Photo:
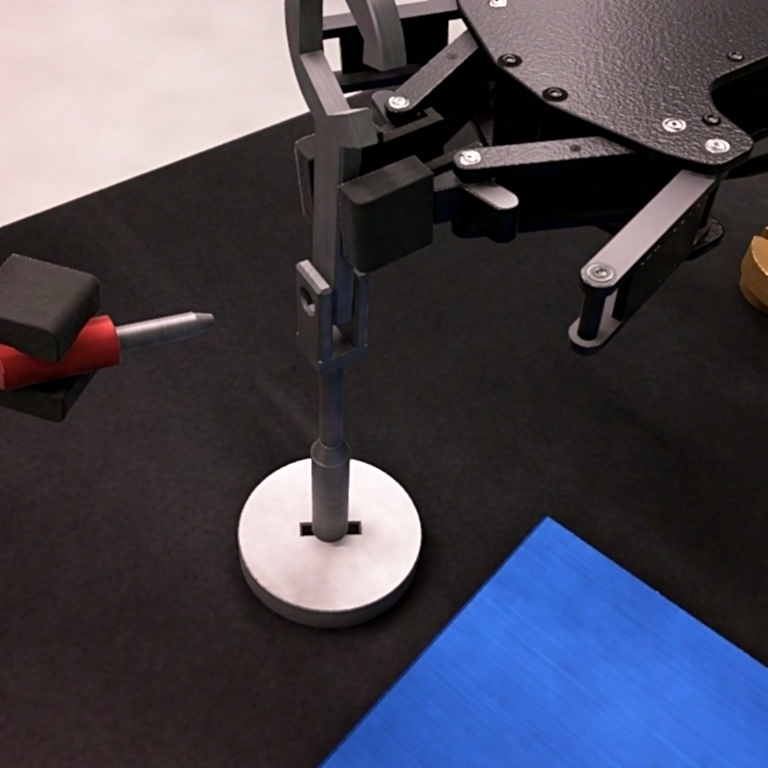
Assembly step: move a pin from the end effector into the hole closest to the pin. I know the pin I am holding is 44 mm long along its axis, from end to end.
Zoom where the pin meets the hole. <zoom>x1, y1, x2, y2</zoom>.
<zoom>60, 220, 340, 500</zoom>
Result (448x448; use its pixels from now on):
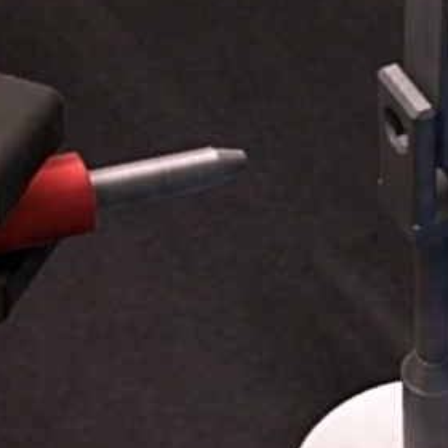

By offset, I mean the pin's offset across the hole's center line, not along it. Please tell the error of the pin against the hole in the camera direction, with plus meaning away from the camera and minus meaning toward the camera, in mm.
-2.4 mm

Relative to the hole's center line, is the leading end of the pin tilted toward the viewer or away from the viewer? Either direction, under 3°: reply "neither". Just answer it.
Away

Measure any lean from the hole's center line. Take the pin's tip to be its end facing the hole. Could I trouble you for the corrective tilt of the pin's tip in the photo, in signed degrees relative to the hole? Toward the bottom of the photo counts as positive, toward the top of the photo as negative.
-6.9°

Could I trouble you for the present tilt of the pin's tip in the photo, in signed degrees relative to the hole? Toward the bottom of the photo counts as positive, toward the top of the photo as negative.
+6.9°
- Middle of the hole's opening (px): [396, 129]
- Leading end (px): [244, 160]
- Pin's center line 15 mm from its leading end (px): [135, 182]
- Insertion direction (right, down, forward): [0.86, -0.35, 0.38]
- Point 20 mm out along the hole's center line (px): [264, 176]
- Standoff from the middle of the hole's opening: 22.3 mm
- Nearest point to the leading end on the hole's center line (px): [248, 181]
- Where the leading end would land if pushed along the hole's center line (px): [394, 108]
